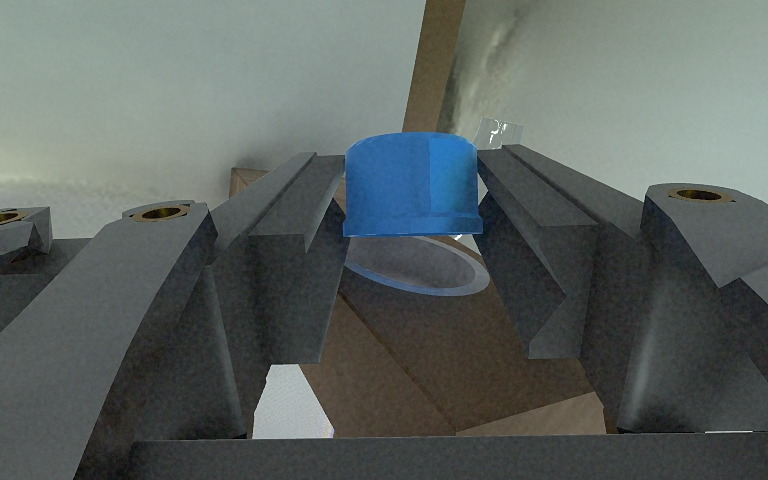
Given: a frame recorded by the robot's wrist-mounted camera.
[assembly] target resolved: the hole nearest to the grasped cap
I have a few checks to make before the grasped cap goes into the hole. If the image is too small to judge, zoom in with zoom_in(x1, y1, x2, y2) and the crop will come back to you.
zoom_in(240, 130, 580, 470)
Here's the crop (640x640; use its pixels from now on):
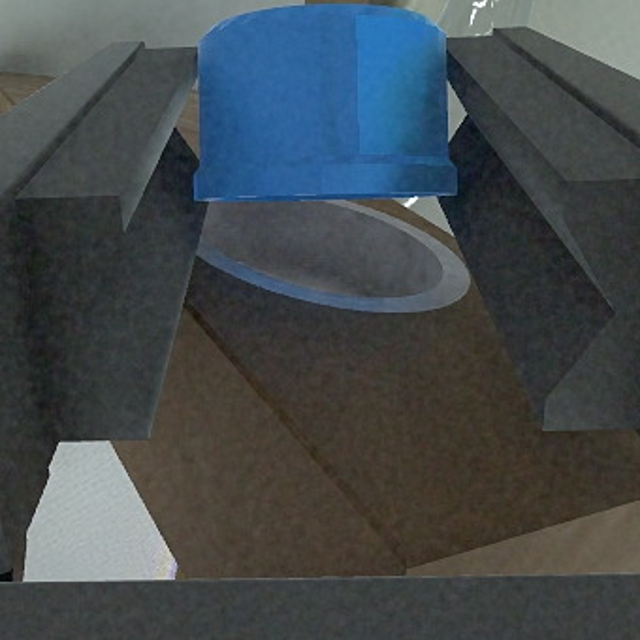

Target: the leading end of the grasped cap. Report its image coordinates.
[324, 197]

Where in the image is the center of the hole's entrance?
[318, 239]

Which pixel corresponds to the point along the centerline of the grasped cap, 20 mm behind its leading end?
[320, 39]

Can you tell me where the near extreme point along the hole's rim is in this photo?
[307, 288]

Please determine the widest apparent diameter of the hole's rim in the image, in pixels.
256 px

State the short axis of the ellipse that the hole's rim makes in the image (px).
88 px

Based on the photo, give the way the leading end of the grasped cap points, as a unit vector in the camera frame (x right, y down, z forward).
[0.02, 1.00, -0.01]

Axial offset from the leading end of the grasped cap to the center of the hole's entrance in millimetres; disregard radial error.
11.0 mm

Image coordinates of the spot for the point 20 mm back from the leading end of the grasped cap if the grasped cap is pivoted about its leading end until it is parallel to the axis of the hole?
[362, 40]

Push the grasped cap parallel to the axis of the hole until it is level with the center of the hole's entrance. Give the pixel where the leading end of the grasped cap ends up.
[305, 276]

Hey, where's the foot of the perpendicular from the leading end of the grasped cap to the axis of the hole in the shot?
[335, 168]

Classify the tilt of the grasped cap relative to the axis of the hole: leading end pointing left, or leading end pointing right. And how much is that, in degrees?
right, 14.9°

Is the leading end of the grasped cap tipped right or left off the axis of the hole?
right

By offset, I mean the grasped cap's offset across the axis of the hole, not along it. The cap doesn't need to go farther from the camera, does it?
Yes, it does.

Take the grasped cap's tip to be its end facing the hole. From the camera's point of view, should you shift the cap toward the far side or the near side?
The far side

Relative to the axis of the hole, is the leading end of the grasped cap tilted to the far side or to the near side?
near side

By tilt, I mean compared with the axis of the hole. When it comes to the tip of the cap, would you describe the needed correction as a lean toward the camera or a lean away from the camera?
Away

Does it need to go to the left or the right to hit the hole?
right

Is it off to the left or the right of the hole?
left

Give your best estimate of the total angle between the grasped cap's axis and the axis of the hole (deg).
23.4°
